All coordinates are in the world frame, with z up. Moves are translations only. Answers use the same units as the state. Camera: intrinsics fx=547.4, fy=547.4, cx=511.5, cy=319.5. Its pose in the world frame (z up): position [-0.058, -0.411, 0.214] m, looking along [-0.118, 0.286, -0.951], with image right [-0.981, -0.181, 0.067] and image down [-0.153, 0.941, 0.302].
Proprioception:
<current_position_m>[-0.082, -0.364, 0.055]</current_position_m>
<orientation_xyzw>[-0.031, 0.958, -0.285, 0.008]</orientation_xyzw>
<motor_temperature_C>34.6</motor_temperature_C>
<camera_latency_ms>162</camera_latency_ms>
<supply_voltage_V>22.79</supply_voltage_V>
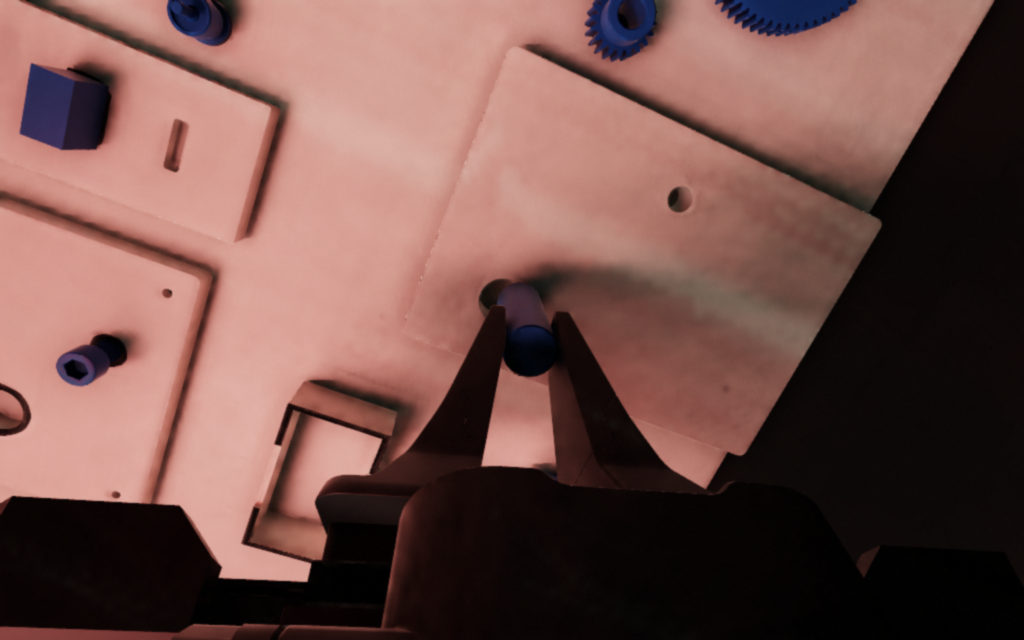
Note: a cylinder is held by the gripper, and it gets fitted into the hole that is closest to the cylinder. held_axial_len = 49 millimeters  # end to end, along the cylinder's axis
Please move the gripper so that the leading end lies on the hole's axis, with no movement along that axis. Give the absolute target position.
[-0.076, -0.363, 0.055]
